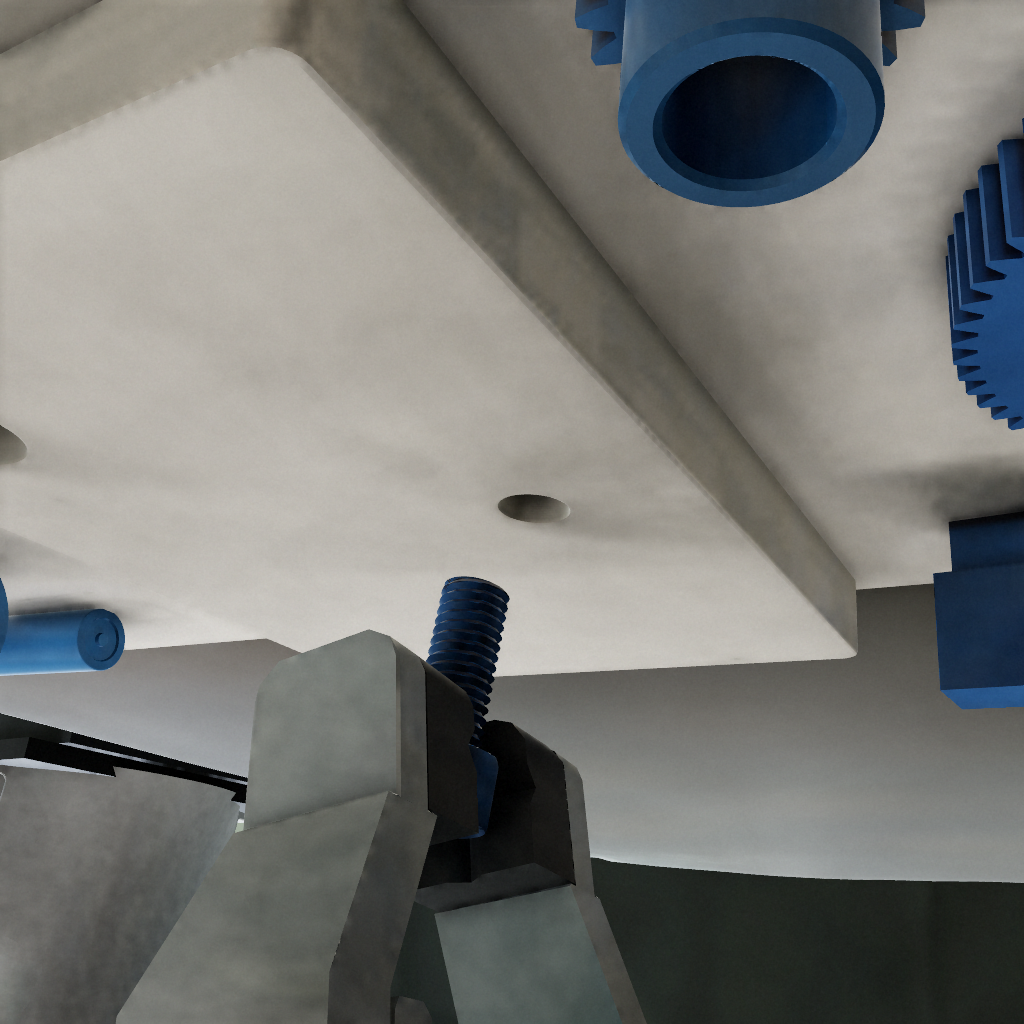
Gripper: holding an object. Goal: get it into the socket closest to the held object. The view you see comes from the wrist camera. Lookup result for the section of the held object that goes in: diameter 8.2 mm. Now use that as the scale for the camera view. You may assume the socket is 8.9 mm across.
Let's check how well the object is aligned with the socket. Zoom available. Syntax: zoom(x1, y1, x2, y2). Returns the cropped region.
zoom(330, 380, 690, 740)
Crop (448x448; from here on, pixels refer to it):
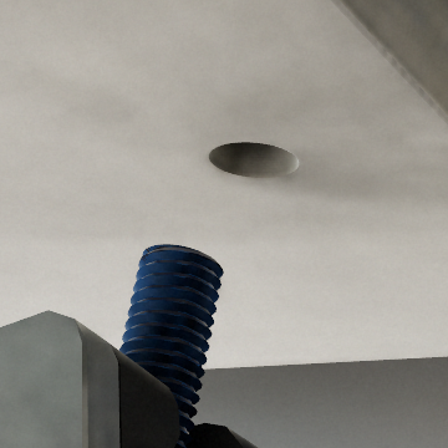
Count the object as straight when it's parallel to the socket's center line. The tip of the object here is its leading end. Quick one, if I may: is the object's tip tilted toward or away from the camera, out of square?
Away
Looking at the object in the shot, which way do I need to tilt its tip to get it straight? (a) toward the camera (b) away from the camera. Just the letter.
a
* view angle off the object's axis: 66.3°
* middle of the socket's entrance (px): (253, 162)
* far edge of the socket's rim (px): (251, 178)
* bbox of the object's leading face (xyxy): [141, 242, 224, 279]
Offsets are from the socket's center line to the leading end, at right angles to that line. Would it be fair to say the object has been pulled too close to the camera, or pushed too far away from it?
pulled
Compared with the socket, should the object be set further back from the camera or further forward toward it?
Further back
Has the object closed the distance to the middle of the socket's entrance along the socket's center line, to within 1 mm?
no
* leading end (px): (182, 261)
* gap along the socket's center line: 12.9 mm
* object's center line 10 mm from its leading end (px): (162, 357)
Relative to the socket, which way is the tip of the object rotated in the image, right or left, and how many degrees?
Right, 4.9 degrees
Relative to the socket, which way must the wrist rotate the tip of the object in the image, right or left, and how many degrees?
Left, 4.9 degrees
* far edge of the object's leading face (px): (181, 278)
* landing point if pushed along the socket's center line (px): (195, 139)
